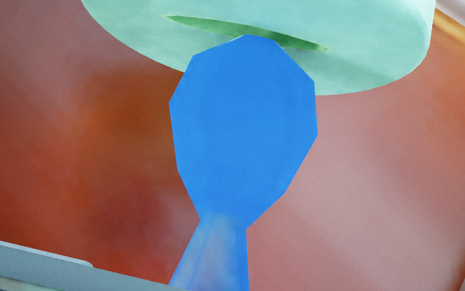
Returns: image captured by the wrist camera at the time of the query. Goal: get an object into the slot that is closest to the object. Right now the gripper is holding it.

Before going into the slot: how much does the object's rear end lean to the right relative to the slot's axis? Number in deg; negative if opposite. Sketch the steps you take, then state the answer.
Leading end at (259, 38)
50 mm back along its center line: (213, 255)
If it were straight, that would be at (215, 255)
The difference has a component of 1.5 px to the left
At about 4.72 px/mm, that's 1.5 / 4.72 = 0.3 mm
Its rear end leans asin(0.3 / 50) = 0° that way
Final answer: 0
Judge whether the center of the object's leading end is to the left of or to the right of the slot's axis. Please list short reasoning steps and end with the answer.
Leading end at (259, 38), slot at (247, 32)
Gap along the axis ≈ 1.7 mm
Pushed straight in, it lands at (261, 32)
Its miss has a component of 13.9 px to the right
Scale that way ≈ 4.35 px/mm
Offset = 13.9 / 4.35 = 3.2 mm
Final answer: right
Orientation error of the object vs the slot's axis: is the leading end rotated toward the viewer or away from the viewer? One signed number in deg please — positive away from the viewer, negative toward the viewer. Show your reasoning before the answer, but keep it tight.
If it were straight, the object would be seen about 67° from end-on
It's seen about 69° from end-on
Its rear end leans 69 - 67 = 2° away from the viewer, so its leading end points toward the viewer
Final answer: -2
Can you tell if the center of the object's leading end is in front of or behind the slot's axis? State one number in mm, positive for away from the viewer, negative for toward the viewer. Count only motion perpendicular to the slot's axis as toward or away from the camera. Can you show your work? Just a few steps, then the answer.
Leading end at (259, 38), slot at (247, 32)
Gap along the axis ≈ 1.7 mm
Pushed straight in, it lands at (261, 32)
Its miss has a component of 3.2 px toward the viewer
Scale that way ≈ 1.8 px/mm
Offset = 3.2 / 1.8 = 1.8 mm
Final answer: -1.8
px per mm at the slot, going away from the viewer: 1.8
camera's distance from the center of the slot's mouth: 15.1 cm
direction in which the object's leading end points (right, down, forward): [0.21, -0.96, 0.19]
